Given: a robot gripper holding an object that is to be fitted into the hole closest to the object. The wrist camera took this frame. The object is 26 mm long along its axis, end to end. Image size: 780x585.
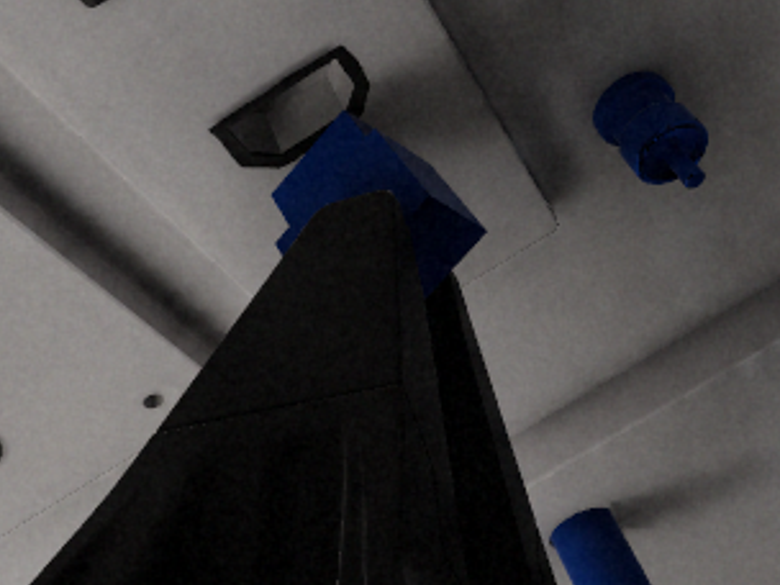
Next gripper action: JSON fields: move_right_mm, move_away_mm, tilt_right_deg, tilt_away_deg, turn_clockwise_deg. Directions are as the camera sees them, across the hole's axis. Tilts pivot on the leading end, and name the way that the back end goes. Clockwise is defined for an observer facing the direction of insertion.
{"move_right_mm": -0.9, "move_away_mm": -5.5, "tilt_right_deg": -7, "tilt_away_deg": 1, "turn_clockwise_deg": 0}
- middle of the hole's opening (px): [298, 115]
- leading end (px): [326, 163]
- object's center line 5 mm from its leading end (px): [339, 183]
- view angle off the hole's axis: 39°
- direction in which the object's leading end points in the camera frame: [-0.41, -0.55, 0.73]
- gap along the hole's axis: 5.9 mm
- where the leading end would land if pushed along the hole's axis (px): [315, 139]
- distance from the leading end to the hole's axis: 5.5 mm
